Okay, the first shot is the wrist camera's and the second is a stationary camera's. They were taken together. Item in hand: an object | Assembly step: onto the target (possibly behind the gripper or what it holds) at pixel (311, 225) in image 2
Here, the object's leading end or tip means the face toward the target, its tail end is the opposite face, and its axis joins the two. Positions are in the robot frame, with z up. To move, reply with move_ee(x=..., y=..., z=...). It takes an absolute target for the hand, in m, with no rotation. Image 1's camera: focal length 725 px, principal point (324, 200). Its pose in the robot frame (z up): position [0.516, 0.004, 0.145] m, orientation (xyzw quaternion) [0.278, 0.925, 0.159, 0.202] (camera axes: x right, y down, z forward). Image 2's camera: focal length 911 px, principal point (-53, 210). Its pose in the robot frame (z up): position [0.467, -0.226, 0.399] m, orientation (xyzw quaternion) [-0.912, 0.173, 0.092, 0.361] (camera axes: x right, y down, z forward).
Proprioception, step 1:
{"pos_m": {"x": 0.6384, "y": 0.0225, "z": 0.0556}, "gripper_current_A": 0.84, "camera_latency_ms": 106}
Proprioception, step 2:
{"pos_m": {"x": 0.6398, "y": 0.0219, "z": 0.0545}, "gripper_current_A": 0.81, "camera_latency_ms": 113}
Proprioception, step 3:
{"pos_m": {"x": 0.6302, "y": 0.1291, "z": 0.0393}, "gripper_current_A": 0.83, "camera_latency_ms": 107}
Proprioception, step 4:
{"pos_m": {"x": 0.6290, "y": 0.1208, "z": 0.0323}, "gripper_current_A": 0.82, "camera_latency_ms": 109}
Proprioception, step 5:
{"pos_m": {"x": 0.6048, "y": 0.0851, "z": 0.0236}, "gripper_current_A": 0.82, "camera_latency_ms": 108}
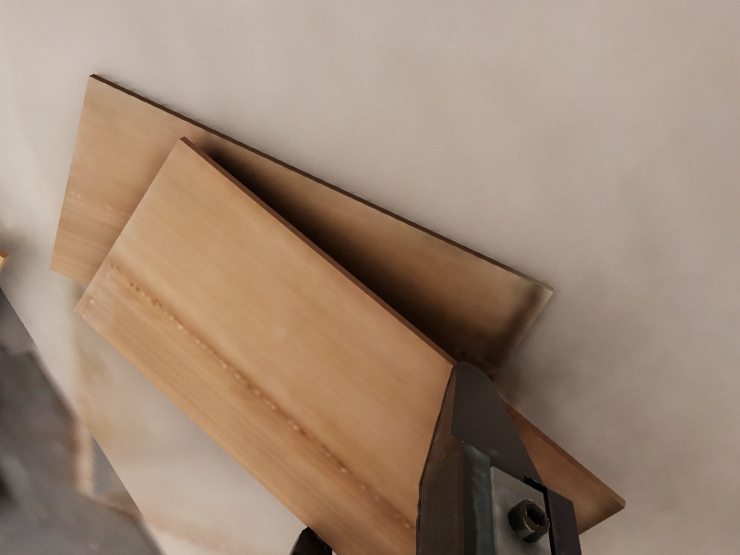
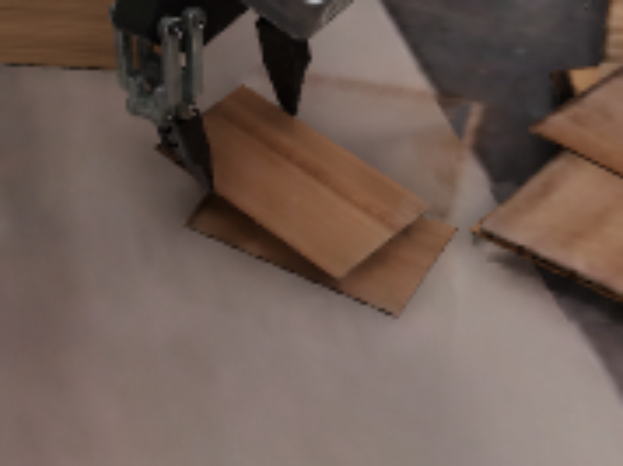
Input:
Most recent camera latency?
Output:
108 ms
